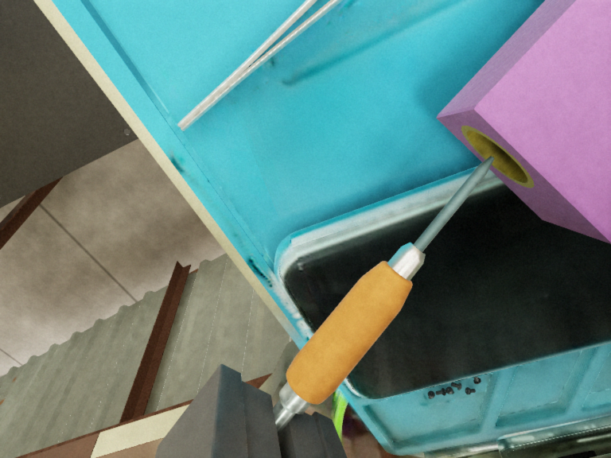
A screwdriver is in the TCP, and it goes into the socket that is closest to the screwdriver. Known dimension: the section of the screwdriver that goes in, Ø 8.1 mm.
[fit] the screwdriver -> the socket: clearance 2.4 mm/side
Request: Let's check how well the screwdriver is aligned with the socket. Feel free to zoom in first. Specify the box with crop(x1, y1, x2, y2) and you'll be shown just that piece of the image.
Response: crop(370, 60, 590, 280)
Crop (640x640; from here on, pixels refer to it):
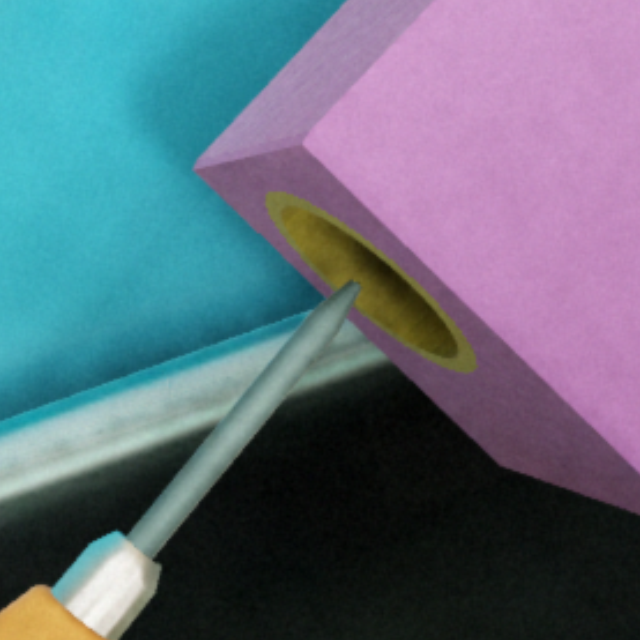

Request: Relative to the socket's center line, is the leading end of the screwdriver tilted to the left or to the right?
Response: Left

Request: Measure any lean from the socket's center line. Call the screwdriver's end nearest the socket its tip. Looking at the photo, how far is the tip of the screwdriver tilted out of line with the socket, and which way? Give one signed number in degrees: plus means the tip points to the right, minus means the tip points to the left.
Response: -5°
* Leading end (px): (358, 281)
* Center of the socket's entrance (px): (366, 282)
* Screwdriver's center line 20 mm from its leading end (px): (136, 550)
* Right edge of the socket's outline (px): (455, 357)
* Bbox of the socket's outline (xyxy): [281, 205, 458, 358]
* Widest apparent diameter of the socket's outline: 228 px
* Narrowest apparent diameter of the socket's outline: 50 px
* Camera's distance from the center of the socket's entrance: 8.3 cm
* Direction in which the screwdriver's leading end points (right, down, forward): [0.59, -0.78, -0.17]
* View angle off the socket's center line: 78 deg

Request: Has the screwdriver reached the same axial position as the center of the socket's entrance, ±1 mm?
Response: Yes
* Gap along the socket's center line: 0.0003 m
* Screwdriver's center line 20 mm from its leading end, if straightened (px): (112, 530)
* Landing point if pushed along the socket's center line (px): (361, 277)
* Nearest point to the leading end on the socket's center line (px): (363, 286)
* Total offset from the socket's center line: 0.0004 m
